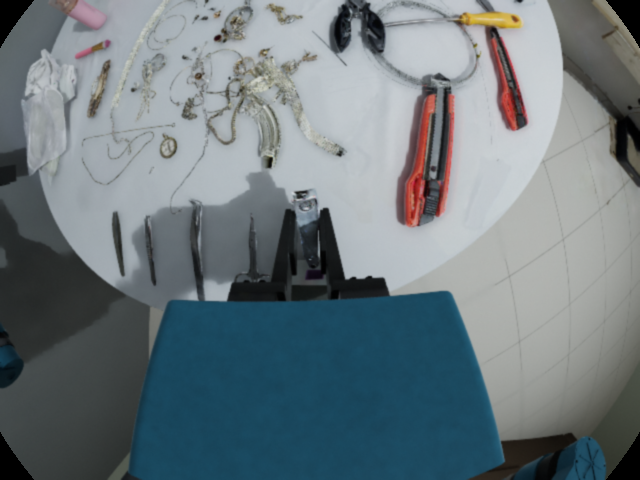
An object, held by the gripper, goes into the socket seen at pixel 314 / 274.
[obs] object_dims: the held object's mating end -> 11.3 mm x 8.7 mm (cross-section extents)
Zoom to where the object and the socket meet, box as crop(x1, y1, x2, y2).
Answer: crop(250, 210, 350, 310)
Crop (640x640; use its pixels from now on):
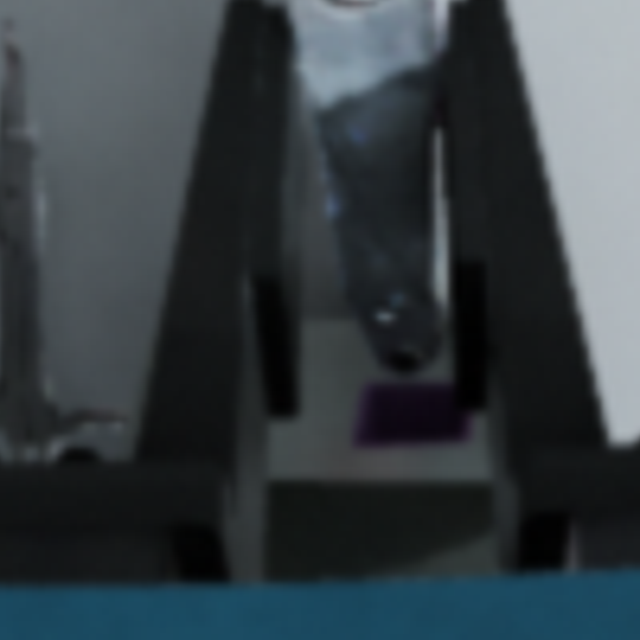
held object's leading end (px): (405, 358)
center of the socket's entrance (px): (414, 414)
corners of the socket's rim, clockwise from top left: (367, 385), (467, 385), (463, 443), (359, 443)
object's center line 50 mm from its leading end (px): (375, 79)
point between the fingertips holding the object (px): (369, 76)
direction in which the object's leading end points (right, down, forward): [0.05, 0.69, 0.72]
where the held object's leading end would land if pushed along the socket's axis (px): (406, 364)
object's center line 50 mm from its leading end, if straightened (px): (371, 37)
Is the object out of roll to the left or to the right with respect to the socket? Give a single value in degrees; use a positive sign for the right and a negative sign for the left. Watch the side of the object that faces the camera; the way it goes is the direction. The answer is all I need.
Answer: 5.5
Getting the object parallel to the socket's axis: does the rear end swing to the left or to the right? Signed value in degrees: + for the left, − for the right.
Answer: 0.0
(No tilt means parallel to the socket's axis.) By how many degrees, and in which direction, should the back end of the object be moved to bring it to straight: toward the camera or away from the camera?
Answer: 9.1°, away from the camera
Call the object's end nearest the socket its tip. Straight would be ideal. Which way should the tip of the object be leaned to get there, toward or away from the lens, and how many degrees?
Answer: Toward the lens, 9.1°
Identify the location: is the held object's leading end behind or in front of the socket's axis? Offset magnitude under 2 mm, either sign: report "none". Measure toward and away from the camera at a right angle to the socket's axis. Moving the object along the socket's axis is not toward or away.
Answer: behind
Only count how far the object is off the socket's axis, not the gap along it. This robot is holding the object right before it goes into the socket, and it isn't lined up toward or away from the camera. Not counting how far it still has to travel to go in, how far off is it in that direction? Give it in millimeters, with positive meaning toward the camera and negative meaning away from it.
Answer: -10 mm
